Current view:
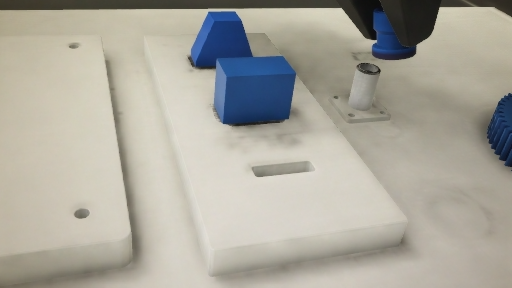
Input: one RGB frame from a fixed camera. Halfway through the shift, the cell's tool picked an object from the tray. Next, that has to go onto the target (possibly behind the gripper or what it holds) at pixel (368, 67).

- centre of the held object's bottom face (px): (393, 54)
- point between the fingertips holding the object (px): (393, 39)
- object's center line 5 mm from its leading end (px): (394, 39)
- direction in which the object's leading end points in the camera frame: [0.09, 0.91, 0.41]
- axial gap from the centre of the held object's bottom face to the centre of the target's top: 7 mm
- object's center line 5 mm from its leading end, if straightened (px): (397, 40)
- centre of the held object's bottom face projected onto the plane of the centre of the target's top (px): (388, 73)

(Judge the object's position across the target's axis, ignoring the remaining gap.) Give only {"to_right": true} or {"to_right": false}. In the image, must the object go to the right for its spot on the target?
{"to_right": false}

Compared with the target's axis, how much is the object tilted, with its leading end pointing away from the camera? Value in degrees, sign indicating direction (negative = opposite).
-6

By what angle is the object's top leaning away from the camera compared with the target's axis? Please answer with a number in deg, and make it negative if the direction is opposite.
6

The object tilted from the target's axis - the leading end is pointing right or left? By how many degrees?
13 degrees right

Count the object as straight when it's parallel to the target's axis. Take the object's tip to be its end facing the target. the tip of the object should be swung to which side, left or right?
left

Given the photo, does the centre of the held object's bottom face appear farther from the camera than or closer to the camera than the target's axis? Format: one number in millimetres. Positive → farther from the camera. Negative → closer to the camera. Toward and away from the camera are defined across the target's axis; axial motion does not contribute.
-1
